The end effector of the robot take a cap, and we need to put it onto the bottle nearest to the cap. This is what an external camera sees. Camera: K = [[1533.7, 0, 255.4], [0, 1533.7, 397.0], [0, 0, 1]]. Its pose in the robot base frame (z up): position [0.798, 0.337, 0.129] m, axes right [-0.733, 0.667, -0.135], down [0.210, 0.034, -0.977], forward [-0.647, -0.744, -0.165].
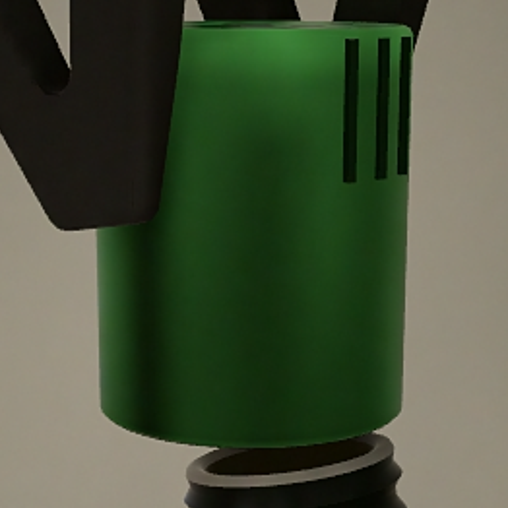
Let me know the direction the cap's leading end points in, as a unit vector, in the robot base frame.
[0.04, -0.17, -0.99]
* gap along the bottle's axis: 5 mm
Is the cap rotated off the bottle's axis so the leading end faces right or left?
left
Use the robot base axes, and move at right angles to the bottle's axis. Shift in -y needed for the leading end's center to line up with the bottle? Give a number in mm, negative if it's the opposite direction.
-6
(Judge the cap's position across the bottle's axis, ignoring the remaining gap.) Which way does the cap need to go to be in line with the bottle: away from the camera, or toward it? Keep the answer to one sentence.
It needs to go toward the camera.
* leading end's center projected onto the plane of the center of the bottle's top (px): [257, 449]
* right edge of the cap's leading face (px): [401, 405]
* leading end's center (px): [251, 405]
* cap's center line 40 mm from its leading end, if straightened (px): [205, 73]
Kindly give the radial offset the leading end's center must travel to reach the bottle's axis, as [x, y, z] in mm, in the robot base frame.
[0.0, 5.6, 0.0]
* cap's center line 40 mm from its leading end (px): [252, 70]
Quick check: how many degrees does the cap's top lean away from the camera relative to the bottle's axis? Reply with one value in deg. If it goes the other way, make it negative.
-5.8
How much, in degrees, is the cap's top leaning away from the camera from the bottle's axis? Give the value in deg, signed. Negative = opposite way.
-5.8
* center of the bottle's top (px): [288, 451]
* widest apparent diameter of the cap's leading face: 301 px
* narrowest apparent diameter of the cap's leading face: 81 px
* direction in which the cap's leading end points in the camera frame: [0.00, 0.96, 0.26]
